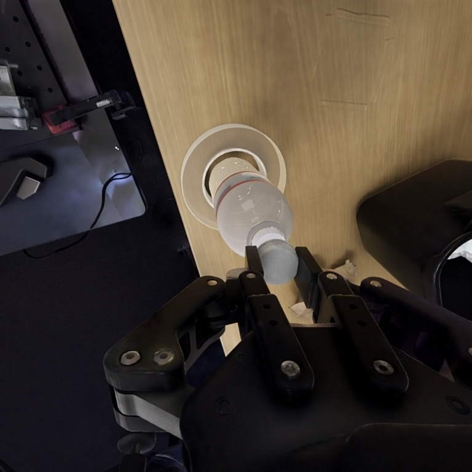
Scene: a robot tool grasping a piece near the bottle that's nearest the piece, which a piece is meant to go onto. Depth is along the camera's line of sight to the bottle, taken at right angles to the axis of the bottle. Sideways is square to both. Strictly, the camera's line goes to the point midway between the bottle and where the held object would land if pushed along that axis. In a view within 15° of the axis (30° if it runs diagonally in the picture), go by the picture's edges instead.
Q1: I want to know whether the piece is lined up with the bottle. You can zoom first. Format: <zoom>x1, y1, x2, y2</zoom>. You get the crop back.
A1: <zoom>210, 200, 310, 300</zoom>
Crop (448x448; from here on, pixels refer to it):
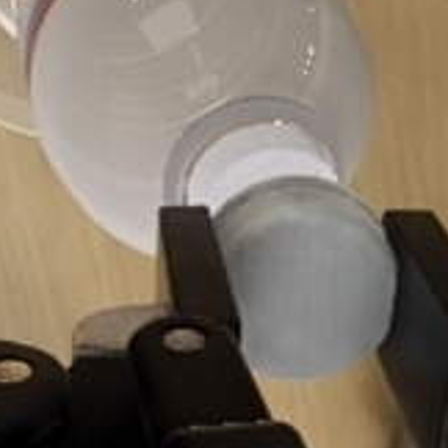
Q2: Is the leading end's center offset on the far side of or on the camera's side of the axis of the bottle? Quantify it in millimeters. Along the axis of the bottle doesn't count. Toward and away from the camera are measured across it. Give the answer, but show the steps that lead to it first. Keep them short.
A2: Leading end at [291, 263], bottle at [272, 216]
Gap along the axis ≈ 7.5 mm
Pushed straight on, it lands at [277, 238]
Its miss has a component of 22.1 px away from the camera
Scale that way ≈ 5.62 px/mm
Offset = 22.1 / 5.62 = 3.9 mm
So: 3.9 mm to the far side
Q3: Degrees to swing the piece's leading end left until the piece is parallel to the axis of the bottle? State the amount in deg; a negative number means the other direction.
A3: 5
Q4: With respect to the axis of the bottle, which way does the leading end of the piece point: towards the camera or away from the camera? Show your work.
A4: If it were straight, the piece would be seen about 34° from end-on
It's seen about 28° from end-on
Its rear end leans 34 - 28 = 6° towards the camera, so its leading end points away from the camera
So: away
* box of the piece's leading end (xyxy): [195, 174, 388, 346]
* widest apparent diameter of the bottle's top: 149 px
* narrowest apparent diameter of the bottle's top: 125 px
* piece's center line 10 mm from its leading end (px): [302, 295]
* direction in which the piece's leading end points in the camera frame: [-0.02, -0.37, 0.93]
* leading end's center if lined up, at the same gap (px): [286, 240]
